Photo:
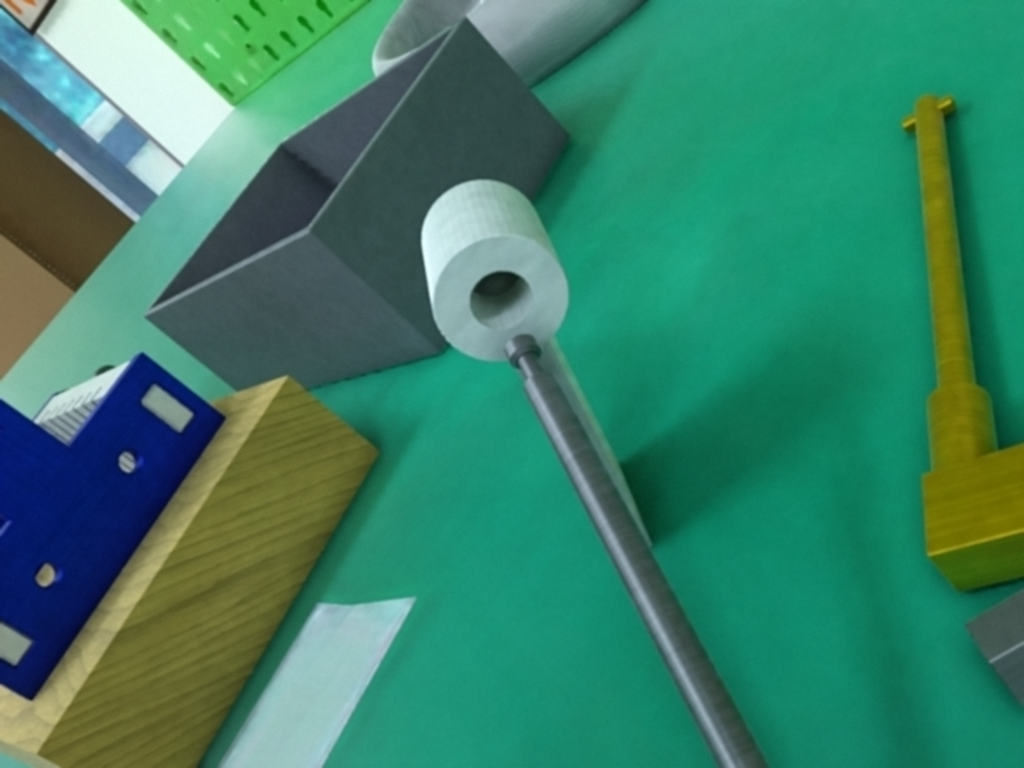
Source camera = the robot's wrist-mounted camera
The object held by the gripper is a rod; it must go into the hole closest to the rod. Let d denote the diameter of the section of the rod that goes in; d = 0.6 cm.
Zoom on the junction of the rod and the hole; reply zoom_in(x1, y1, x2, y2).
zoom_in(350, 210, 650, 510)
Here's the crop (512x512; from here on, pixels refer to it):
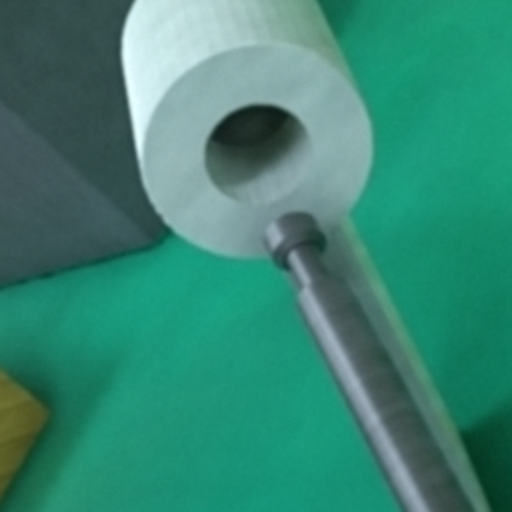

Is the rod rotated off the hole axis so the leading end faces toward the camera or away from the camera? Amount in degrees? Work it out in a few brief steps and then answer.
If it were straight, the rod would be seen about 27° from end-on
It's seen about 49° from end-on
Its back end leans 49 - 27 = 22° away from the camera, so its leading end points toward the camera
Final answer: toward, 22°

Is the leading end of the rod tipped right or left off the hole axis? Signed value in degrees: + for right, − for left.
-8

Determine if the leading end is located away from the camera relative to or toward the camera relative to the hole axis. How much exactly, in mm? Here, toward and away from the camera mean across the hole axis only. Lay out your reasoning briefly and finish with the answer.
Leading end at (287, 227), hole at (258, 154)
Gap along the axis ≈ 3.3 mm
Pushed straight in, it lands at (283, 214)
Its miss has a component of 64.4 px away from the camera
Scale that way ≈ 8.69 px/mm
Offset = 64.4 / 8.69 = 7.4 mm
Final answer: away, 7.4 mm
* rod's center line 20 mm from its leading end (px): (361, 367)
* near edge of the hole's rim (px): (243, 106)
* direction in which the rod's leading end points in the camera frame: [-0.35, -0.70, 0.63]
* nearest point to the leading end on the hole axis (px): (262, 167)
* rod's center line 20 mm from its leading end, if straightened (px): (317, 319)
